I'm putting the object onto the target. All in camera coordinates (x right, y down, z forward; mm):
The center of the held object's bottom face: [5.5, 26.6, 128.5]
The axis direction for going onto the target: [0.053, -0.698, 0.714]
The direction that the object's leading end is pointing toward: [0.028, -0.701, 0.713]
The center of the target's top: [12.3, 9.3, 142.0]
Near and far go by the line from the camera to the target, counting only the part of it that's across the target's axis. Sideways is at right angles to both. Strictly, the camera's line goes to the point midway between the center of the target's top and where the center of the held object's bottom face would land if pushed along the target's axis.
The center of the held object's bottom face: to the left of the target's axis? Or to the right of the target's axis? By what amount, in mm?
6 mm left

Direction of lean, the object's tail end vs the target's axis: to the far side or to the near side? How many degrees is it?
0 degrees

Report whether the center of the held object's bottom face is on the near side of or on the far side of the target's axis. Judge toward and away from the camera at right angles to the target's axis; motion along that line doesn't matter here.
far side

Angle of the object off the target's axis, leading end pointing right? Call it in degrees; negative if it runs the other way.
-1
